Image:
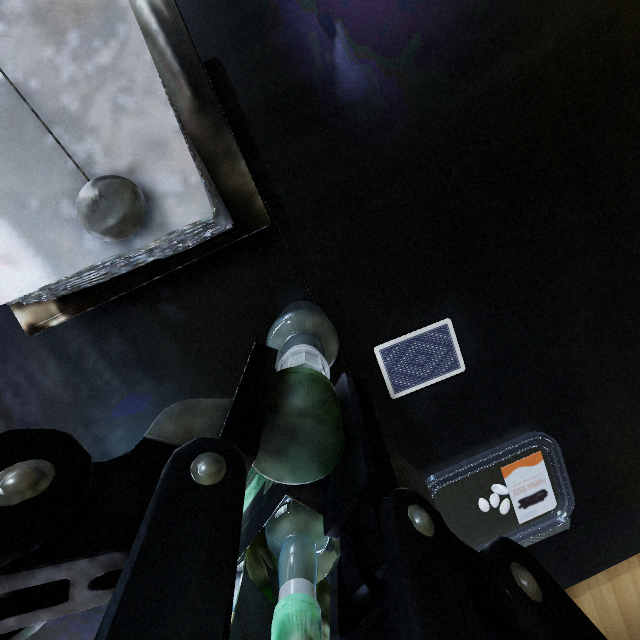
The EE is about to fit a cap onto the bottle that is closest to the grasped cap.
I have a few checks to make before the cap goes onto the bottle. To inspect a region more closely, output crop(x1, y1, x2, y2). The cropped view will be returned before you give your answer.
crop(160, 330, 340, 510)
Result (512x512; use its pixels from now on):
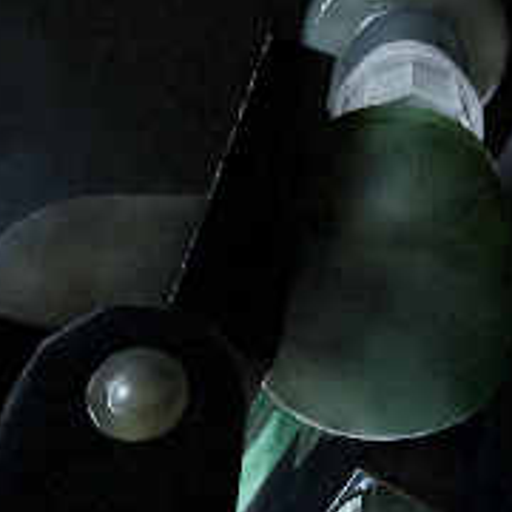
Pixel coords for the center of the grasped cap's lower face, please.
[392, 198]
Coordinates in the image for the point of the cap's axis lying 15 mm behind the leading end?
[388, 301]
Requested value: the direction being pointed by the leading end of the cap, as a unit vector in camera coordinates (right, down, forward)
[-0.05, -0.36, 0.93]
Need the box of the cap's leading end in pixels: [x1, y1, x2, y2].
[281, 102, 502, 284]
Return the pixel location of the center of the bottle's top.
[408, 153]
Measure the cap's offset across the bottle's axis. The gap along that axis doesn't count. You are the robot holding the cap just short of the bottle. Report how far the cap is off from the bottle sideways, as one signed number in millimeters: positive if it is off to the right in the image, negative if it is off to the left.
-1.9 mm
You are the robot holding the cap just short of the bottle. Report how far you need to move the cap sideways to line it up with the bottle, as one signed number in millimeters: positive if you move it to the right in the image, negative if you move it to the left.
+1.9 mm
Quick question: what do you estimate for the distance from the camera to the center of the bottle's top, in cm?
10.8 cm
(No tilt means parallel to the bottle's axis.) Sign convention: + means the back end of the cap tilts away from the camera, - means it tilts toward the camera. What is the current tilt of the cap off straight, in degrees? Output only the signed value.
+12.9
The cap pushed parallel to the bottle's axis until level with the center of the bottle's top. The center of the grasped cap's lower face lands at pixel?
[394, 130]
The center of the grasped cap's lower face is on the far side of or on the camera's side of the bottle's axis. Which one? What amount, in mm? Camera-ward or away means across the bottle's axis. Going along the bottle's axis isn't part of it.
3.5 mm to the camera's side
